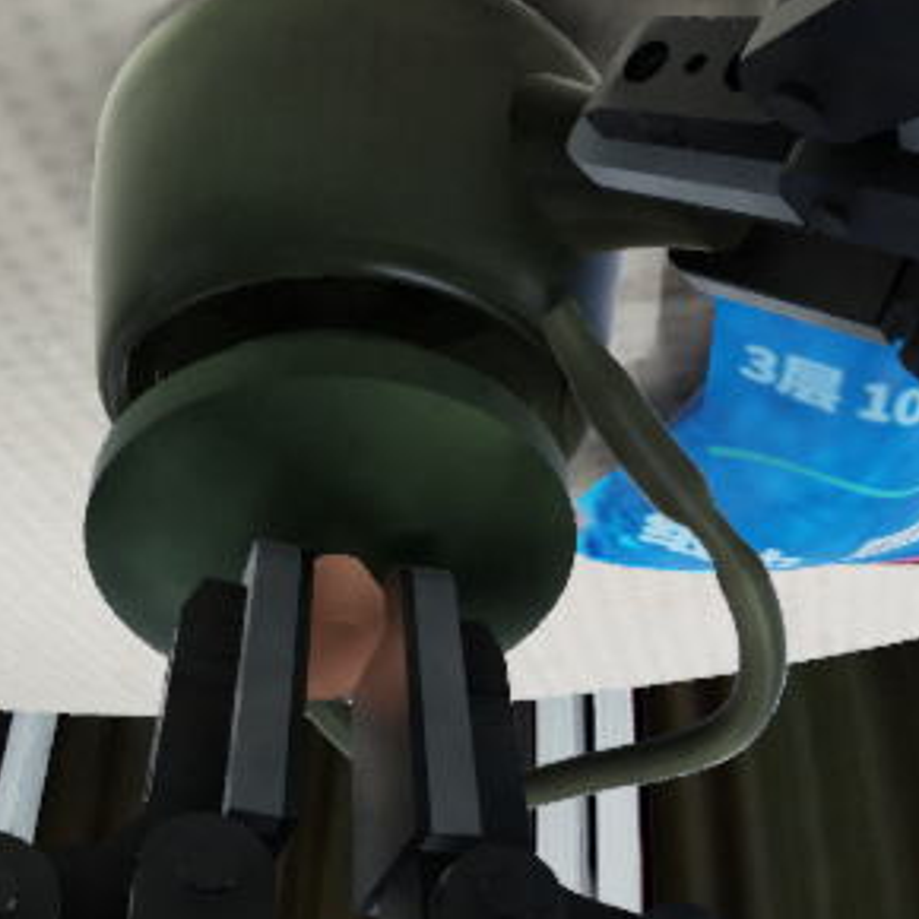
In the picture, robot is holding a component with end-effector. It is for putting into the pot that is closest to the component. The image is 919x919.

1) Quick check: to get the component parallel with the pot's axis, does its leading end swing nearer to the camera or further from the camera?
nearer

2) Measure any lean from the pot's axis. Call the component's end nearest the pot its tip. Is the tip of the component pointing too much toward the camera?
No

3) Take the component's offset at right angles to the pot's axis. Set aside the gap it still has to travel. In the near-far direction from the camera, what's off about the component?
It's too near the camera.

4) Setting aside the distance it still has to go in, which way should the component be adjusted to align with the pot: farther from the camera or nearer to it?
Farther

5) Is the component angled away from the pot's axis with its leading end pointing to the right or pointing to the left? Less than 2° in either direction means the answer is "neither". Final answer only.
left

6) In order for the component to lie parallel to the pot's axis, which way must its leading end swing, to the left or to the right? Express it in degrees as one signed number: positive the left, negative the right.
-2.5
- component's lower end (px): (331, 487)
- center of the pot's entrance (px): (343, 430)
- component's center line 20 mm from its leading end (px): (328, 596)
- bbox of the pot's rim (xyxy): [120, 276, 570, 539]
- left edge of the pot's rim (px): (119, 410)
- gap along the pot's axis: 12.9 mm
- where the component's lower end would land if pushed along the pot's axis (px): (337, 414)
